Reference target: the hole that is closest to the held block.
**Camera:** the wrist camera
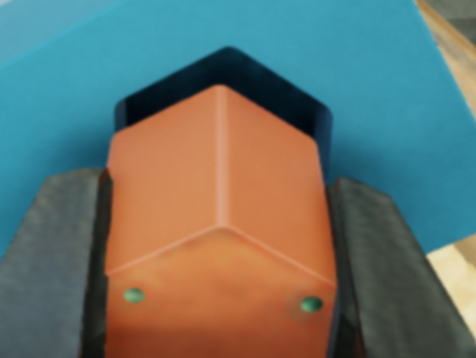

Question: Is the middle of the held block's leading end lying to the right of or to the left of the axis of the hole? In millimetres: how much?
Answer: 1.9 mm left
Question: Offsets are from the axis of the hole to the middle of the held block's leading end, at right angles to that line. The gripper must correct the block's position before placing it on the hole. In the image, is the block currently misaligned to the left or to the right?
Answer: To the left
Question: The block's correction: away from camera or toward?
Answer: Toward the camera.
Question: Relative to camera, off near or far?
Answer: Far
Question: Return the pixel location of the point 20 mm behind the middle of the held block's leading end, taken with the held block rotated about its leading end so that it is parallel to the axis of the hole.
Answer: [215, 249]
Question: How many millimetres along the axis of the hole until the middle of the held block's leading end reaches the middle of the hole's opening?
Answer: 2.0 mm
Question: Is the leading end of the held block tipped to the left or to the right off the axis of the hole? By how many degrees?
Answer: 0°
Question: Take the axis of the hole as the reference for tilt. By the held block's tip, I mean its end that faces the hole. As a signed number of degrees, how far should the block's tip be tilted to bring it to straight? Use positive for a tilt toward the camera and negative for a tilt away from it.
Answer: -4°
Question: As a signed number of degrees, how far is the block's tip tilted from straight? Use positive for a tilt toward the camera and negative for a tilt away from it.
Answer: +4°
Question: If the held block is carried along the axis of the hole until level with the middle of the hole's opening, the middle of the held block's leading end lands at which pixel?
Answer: [214, 178]
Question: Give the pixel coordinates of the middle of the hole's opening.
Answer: [224, 159]
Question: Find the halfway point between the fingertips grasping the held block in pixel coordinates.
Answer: [214, 224]
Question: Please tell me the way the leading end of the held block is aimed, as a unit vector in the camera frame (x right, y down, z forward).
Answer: [0.02, -0.50, 0.87]
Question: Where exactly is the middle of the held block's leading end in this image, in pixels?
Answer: [214, 184]
